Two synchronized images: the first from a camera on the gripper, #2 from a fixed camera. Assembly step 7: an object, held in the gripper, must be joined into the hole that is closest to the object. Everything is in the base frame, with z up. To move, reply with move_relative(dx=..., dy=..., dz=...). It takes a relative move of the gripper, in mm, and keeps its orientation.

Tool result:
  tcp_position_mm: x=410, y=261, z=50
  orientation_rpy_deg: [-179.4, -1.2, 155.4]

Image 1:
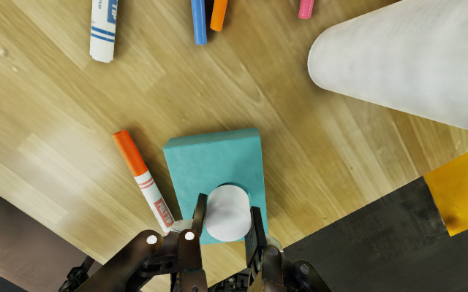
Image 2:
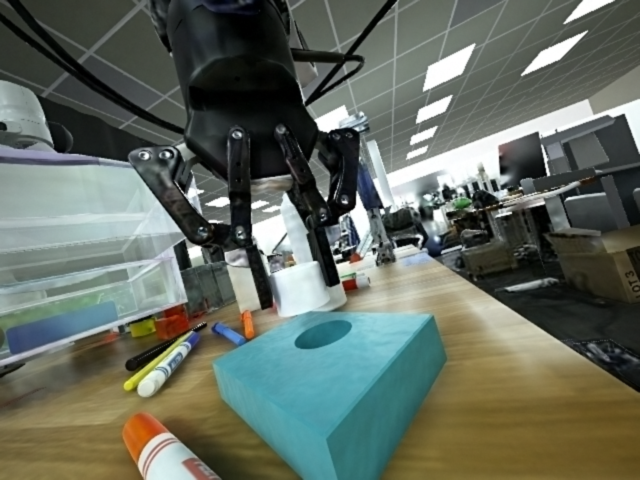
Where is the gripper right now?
x=410, y=261, z=50

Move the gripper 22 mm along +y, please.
move_relative(dx=0, dy=22, dz=0)
